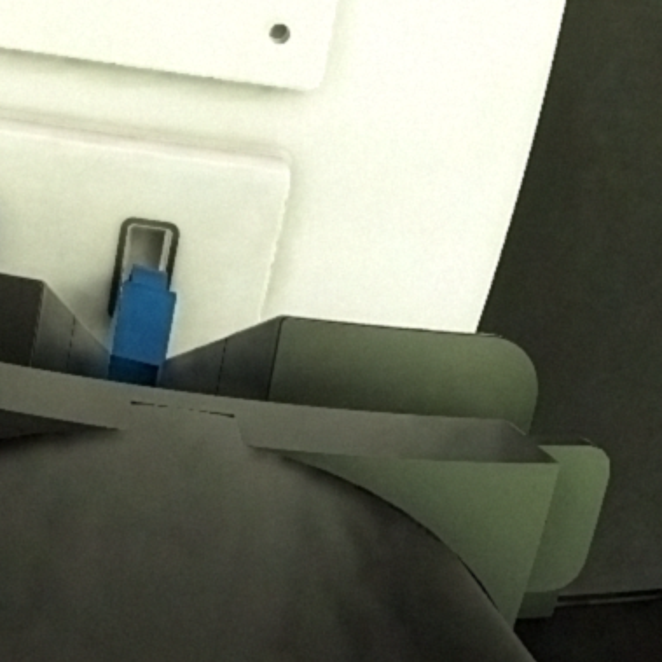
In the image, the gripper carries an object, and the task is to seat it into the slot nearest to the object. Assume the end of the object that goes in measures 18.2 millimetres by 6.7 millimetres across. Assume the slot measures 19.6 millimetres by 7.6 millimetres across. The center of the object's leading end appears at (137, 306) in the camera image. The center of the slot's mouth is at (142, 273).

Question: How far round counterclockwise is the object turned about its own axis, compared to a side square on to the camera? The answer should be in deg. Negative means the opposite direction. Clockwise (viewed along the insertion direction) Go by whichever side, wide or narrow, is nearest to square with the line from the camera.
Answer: -10

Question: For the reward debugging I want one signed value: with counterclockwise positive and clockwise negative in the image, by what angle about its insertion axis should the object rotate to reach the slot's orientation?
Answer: 7°

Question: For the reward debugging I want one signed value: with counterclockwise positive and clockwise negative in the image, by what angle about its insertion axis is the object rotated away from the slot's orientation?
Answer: -7°

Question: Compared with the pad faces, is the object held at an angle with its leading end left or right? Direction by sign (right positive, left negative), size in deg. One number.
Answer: -1

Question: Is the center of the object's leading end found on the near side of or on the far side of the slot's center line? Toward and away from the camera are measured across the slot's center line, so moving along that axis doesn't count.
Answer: Far side

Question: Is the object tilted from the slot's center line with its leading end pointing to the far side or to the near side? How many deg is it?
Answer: 0°

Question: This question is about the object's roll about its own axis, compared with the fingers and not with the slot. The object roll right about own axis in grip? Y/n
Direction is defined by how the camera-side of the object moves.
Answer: Yes
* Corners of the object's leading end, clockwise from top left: (133, 263), (167, 272), (142, 348), (109, 339)
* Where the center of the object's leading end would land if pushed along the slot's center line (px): (138, 299)
